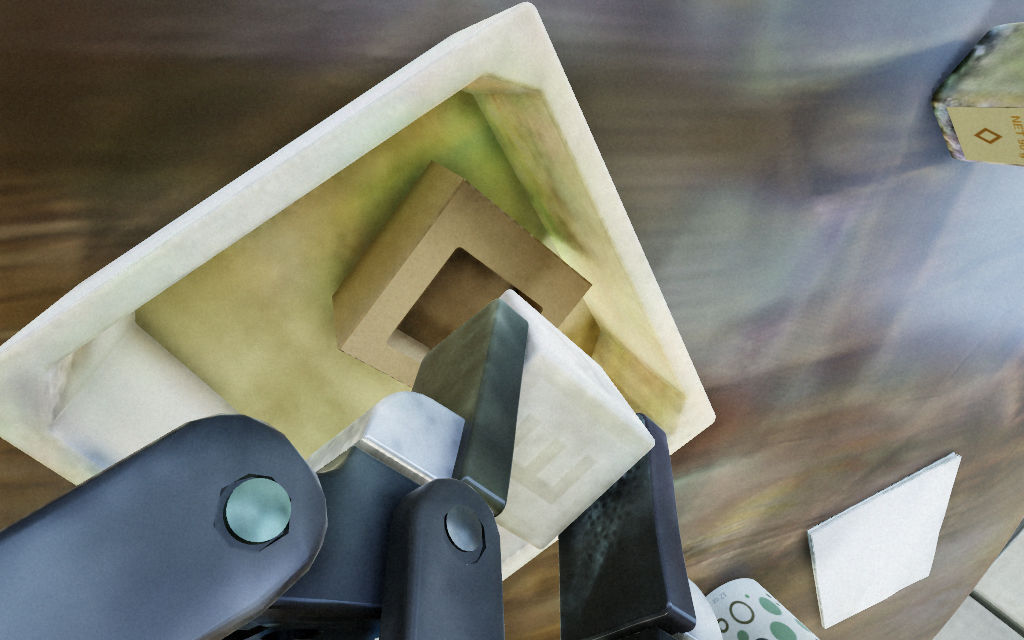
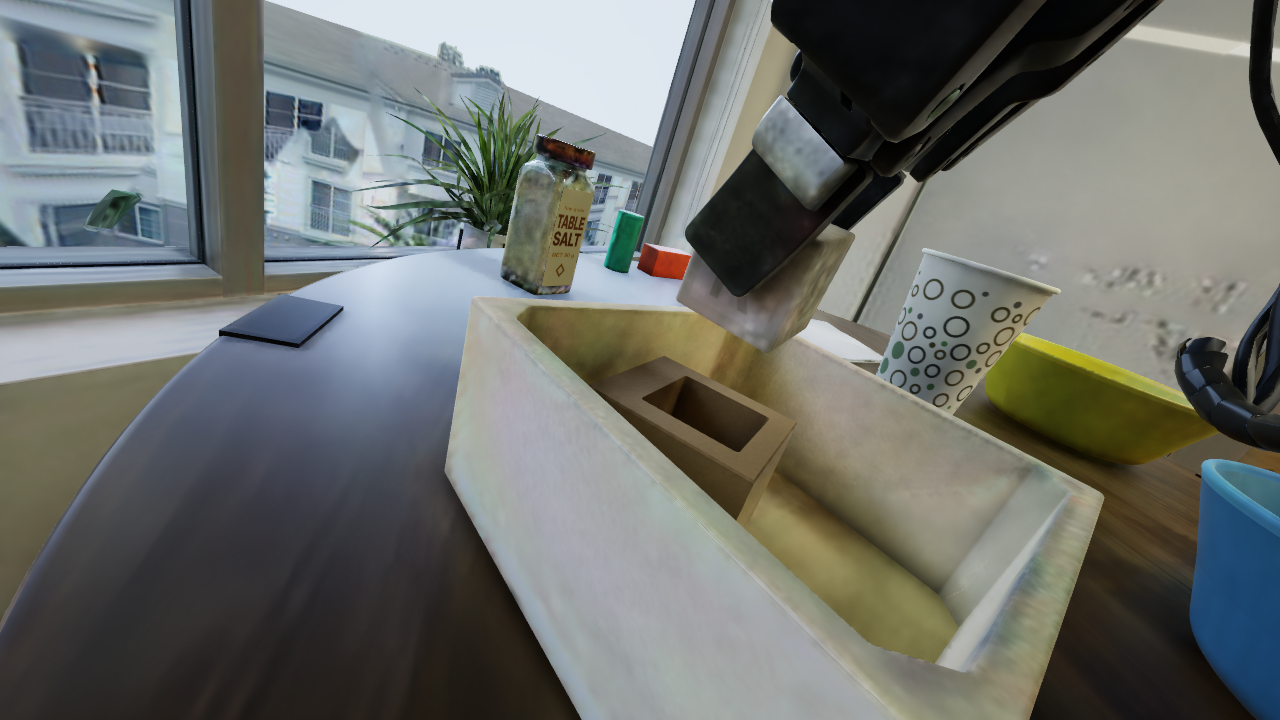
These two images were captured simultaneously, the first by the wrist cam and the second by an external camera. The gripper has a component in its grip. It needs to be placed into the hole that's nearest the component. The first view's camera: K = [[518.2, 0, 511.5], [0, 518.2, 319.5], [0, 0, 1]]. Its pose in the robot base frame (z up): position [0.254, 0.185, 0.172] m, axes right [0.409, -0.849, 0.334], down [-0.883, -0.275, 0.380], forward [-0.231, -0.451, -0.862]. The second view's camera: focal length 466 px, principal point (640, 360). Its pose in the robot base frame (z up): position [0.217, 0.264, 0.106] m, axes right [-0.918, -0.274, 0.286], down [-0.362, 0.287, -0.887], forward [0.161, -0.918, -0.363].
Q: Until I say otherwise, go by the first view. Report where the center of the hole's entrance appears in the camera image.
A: (468, 325)
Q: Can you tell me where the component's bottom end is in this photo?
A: (510, 376)
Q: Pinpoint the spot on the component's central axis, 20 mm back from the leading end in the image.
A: (529, 427)
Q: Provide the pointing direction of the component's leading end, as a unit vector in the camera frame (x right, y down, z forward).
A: [-0.18, -0.37, 0.91]
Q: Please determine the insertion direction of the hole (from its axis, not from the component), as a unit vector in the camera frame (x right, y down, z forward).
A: [-0.33, -0.38, 0.86]
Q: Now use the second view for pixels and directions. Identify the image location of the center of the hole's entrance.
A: (708, 409)
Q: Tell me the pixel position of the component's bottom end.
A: (742, 315)
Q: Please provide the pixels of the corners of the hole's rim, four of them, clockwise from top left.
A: (640, 398), (685, 375), (770, 418), (738, 453)
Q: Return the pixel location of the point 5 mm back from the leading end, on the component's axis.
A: (749, 300)
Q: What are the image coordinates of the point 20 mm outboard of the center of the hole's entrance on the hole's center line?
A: (731, 350)
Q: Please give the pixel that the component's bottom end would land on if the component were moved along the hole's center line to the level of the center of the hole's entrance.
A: (706, 406)
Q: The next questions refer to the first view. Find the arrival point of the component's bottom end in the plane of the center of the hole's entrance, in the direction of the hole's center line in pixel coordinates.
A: (473, 323)
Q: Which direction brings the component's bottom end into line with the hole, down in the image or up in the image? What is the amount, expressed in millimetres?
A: 0 mm
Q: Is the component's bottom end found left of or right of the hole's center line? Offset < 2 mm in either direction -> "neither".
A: neither
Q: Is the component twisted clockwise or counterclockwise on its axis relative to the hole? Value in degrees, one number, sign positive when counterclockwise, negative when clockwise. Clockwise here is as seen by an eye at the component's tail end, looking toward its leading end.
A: -4
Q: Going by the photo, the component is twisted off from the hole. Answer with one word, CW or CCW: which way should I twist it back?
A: CCW
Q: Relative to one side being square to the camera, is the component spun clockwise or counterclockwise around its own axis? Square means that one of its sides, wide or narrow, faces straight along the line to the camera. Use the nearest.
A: Counterclockwise
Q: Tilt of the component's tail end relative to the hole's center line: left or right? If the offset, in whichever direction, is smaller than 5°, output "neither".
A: Left
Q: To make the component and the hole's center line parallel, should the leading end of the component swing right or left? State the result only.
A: Left
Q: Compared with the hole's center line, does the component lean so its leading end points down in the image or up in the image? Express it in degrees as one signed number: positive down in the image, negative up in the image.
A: 1
